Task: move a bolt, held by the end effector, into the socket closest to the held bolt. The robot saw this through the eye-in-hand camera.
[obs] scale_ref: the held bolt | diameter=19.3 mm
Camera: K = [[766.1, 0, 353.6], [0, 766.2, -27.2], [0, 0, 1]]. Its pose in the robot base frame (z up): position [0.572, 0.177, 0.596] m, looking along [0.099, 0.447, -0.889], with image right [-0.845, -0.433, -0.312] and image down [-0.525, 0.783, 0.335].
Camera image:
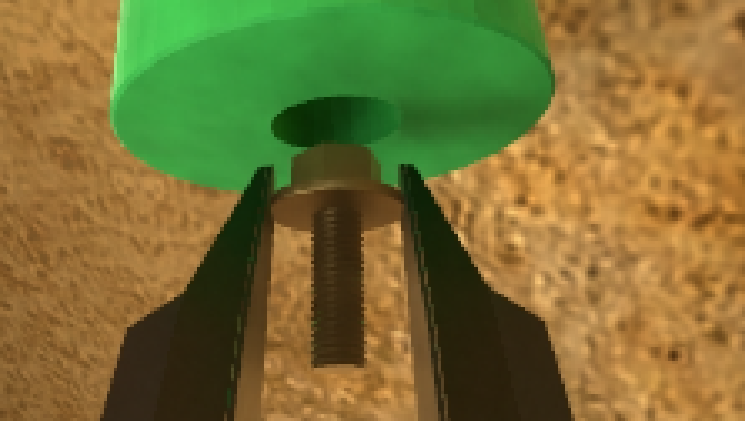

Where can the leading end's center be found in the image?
(336, 158)
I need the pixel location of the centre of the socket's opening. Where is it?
(336, 124)
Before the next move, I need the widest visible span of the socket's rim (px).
132 px
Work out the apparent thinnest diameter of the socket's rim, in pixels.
53 px
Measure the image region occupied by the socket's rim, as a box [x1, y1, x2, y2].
[270, 95, 402, 149]
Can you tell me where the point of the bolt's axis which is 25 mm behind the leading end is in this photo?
(338, 347)
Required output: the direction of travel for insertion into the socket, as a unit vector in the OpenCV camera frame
[-0.08, -0.82, 0.56]
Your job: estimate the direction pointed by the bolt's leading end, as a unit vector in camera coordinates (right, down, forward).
[-0.02, -0.81, 0.58]
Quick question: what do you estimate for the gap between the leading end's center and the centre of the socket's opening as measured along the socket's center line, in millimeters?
7.8 mm
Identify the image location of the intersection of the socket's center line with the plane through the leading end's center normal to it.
(340, 172)
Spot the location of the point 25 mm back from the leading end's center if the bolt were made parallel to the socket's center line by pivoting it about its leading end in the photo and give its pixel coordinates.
(350, 347)
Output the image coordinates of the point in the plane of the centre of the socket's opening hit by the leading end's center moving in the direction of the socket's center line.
(332, 108)
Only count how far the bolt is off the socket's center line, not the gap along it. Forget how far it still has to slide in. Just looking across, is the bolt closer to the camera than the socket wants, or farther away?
closer
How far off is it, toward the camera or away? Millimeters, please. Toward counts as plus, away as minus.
+6.1 mm
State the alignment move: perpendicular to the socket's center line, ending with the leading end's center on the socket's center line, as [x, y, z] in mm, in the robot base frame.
[-1.7, 4.7, -3.5]
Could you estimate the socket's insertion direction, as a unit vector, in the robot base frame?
[0.56, -0.36, -0.75]
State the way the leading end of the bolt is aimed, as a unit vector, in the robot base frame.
[0.50, -0.37, -0.78]
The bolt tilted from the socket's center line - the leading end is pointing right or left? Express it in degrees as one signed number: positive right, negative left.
3
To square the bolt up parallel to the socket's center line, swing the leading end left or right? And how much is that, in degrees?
left, 3 deg
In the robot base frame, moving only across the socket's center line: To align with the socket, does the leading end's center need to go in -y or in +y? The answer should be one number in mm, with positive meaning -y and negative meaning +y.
-4.7
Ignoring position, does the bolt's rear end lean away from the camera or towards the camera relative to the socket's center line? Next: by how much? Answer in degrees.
towards, 1 deg
